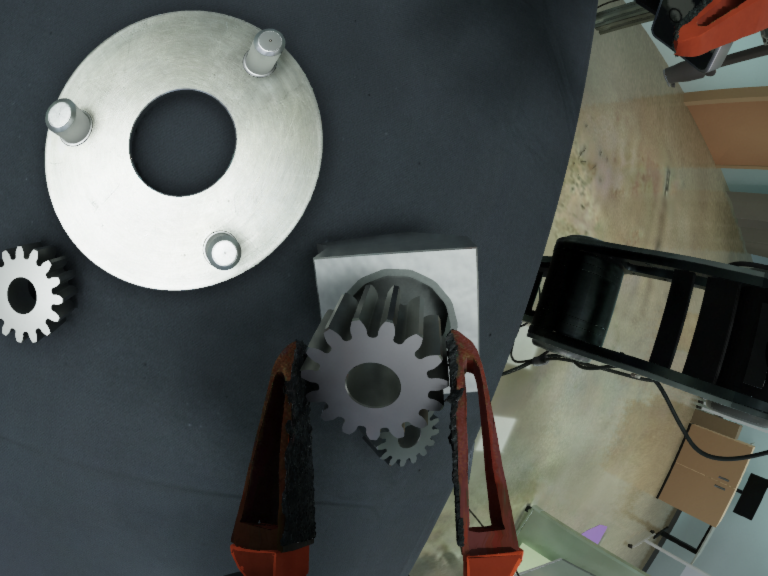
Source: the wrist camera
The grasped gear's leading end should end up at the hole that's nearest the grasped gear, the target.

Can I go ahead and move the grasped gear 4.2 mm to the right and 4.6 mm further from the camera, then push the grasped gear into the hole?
No. Swing the grasped gear's rear end 7° nearer to the camera, pivoting on its leading end. Then make that move, and guide it straight in.

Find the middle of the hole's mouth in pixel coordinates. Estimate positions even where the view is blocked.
[396, 328]

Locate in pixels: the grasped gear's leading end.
[382, 342]

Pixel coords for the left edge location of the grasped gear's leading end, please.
[320, 331]

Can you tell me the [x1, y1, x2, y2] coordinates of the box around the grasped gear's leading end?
[321, 284, 445, 393]

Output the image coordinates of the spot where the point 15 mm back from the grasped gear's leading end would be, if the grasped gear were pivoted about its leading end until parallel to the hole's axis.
[377, 361]

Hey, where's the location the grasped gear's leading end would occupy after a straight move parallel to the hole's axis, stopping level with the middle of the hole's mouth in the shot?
[387, 316]
